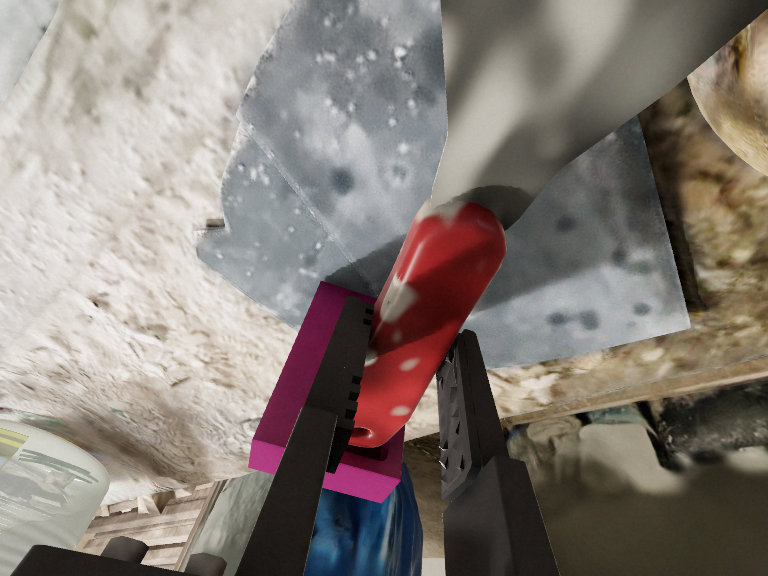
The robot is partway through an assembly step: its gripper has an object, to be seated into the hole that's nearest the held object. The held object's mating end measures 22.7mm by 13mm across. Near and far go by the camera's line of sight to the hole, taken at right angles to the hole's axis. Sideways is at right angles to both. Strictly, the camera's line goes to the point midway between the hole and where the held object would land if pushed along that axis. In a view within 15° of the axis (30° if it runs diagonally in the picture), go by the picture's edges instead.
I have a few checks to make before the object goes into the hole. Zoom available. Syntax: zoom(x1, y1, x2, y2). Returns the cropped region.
zoom(230, 260, 480, 510)
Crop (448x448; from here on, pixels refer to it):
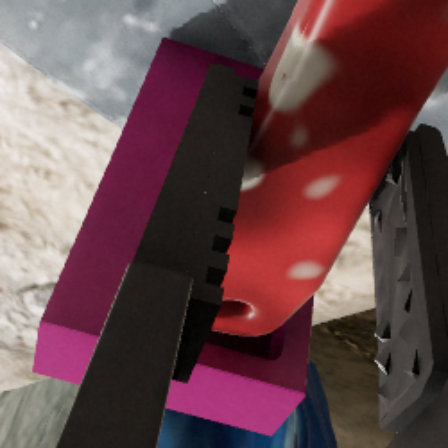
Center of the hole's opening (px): (232, 316)
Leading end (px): (224, 305)
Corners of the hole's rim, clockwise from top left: (187, 272), (288, 301), (281, 363), (171, 333)
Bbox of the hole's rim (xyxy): [171, 272, 288, 363]
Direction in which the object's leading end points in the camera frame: [-0.28, 0.69, 0.67]
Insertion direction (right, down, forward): [-0.30, 0.72, 0.63]
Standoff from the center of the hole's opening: 0.2 cm
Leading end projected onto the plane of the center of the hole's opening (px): (222, 310)
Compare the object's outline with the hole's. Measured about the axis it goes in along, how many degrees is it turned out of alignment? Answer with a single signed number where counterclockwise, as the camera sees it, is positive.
+3 degrees
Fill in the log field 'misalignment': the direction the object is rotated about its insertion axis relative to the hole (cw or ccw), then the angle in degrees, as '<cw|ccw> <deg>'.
ccw 3
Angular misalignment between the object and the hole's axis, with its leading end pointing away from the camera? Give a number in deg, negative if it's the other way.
3
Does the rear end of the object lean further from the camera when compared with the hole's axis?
No
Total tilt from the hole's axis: 3°
